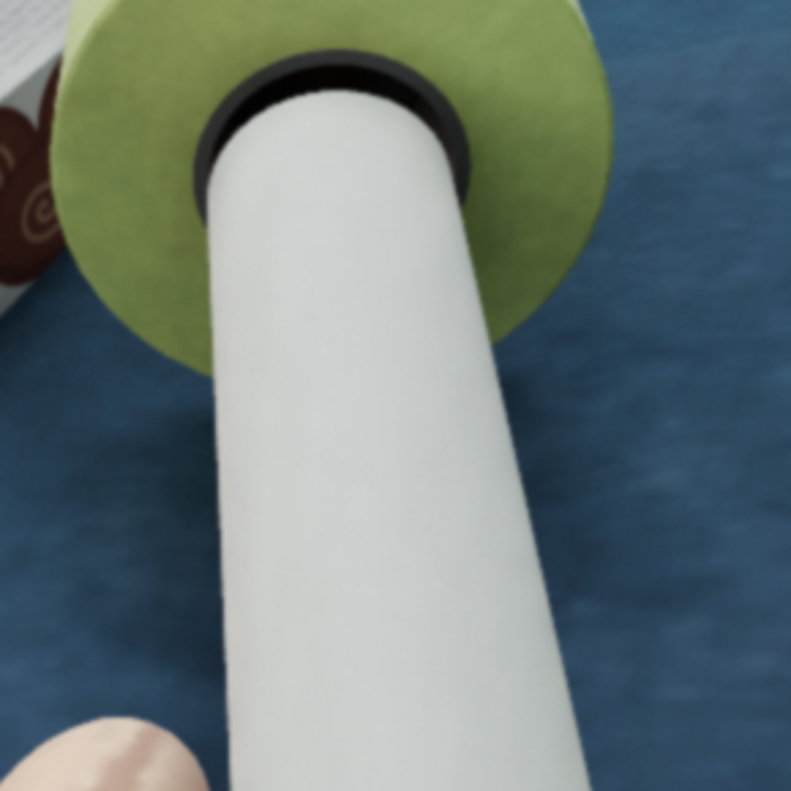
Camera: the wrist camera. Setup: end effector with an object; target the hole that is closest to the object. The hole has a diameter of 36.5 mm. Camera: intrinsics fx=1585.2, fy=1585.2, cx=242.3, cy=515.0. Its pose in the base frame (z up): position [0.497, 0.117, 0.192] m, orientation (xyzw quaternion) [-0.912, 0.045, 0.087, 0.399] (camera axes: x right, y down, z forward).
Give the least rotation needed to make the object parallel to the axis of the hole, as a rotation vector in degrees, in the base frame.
[-4, 0, -1]
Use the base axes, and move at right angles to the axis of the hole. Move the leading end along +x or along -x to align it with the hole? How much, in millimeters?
+x, 0.5 mm
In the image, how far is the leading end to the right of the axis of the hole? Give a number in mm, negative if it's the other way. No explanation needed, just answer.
-0.6
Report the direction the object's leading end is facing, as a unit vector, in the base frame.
[-0.01, 1.00, 0.07]
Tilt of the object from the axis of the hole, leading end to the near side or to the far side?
near side
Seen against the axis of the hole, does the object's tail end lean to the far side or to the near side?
far side
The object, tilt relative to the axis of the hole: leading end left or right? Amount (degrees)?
left, 1.1°
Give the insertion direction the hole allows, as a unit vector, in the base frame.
[0.00, 1.00, 0.00]
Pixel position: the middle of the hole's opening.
x=331, y=178
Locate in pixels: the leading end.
x=329, y=198
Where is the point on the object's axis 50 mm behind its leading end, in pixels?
x=360, y=435
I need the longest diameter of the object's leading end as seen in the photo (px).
246 px
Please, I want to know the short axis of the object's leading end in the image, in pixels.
203 px
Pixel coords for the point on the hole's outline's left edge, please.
x=209, y=193
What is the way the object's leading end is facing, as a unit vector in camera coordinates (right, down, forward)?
[-0.04, -0.72, 0.69]
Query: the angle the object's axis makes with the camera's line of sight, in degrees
35.5°
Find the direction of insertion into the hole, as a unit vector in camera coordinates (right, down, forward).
[-0.01, -0.68, 0.74]
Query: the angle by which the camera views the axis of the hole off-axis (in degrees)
30.9°
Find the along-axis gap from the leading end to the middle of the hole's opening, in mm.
6.1 mm
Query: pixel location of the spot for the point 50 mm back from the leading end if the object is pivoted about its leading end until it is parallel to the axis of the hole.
x=351, y=415
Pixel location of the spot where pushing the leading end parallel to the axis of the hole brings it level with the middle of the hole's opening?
x=327, y=176
